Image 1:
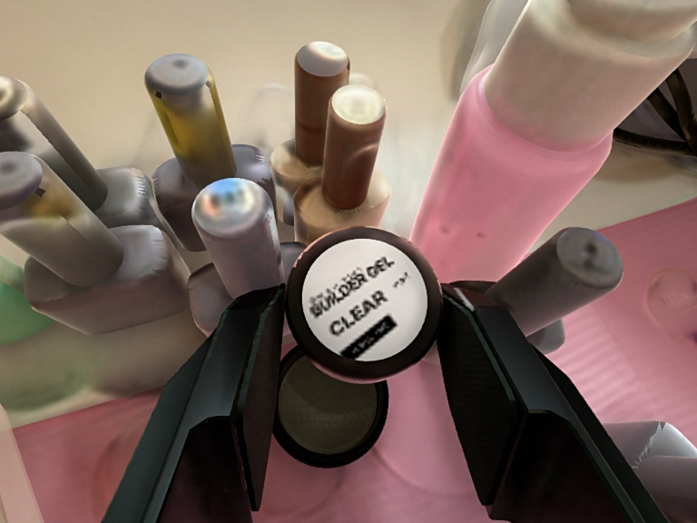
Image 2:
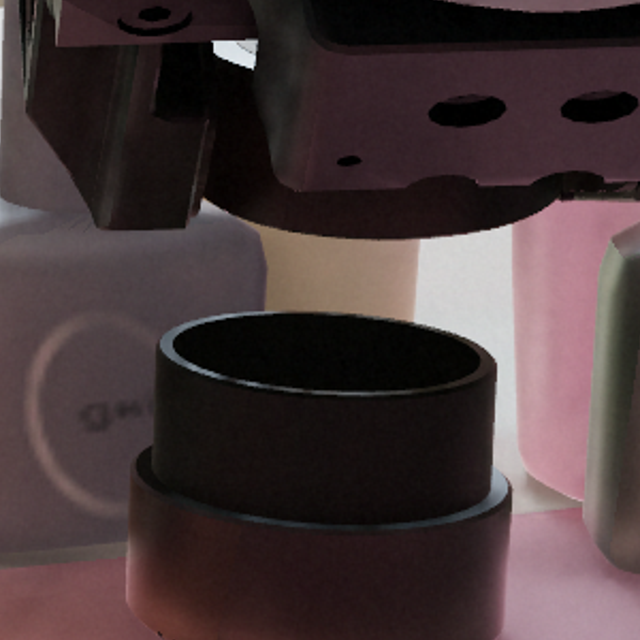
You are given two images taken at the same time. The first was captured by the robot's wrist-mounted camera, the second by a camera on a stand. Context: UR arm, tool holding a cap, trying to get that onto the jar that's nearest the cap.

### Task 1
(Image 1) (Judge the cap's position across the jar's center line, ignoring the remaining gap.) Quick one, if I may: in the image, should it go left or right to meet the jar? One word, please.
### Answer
left
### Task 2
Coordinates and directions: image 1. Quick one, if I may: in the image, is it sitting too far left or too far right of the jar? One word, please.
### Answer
right
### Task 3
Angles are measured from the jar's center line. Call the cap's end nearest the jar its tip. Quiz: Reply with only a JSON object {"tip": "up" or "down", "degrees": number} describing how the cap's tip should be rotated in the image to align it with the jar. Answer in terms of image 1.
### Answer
{"tip": "down", "degrees": 6}
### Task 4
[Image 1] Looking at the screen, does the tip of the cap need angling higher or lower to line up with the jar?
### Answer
Lower
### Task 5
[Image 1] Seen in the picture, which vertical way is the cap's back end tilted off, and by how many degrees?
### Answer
Down, 6°
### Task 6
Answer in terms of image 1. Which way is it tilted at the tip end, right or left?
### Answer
right
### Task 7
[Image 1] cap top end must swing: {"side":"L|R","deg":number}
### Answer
{"side":"R","deg":3}
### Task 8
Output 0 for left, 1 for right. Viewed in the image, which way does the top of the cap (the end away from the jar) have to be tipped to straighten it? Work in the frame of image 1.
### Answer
1
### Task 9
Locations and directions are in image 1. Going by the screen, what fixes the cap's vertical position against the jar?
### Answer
Bring it lower
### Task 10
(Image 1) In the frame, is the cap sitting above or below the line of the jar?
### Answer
Above
